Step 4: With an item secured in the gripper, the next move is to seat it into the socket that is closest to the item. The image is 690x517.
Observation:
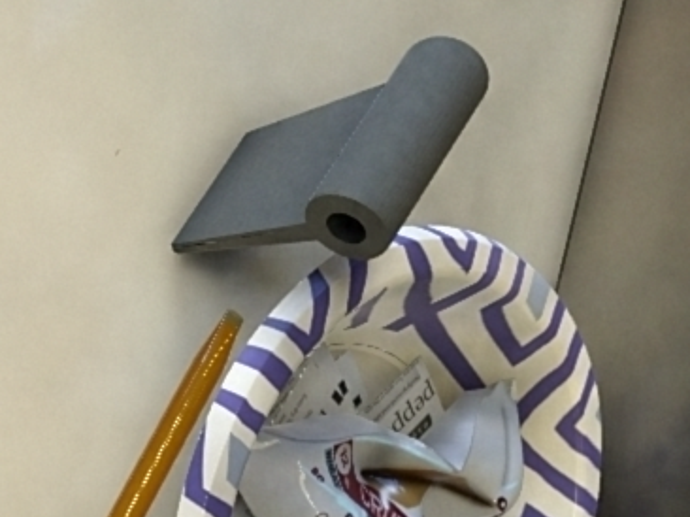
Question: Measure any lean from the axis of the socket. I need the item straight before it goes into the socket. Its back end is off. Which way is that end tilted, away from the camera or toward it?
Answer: Away from the camera.

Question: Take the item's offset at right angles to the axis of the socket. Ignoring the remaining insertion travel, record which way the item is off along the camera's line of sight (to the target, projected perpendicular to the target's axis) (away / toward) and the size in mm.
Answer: Toward, 5.7 mm

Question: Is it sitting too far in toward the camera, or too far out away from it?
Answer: Too far in toward the camera

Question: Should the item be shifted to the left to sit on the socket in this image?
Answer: No

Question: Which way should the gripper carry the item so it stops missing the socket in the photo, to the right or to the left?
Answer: It should carry it to the right.

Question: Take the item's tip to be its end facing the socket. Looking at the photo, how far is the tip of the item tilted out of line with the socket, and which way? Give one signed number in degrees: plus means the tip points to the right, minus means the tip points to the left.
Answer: -4.4°

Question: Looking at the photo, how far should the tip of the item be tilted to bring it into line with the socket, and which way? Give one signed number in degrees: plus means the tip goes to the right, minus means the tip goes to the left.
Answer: 4.4°

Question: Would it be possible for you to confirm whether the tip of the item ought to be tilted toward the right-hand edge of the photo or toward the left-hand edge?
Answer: It ought to be tilted toward the right-hand edge.
